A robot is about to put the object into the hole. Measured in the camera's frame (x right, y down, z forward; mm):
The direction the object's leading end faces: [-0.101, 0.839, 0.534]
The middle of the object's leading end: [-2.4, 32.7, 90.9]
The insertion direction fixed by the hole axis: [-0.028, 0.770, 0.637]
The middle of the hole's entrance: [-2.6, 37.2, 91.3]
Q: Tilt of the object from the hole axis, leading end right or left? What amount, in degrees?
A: left, 4°

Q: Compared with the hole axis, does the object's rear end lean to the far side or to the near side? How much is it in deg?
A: far side, 7°

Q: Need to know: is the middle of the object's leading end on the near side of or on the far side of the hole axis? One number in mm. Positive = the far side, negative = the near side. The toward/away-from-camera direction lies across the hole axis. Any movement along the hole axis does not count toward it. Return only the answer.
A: +3
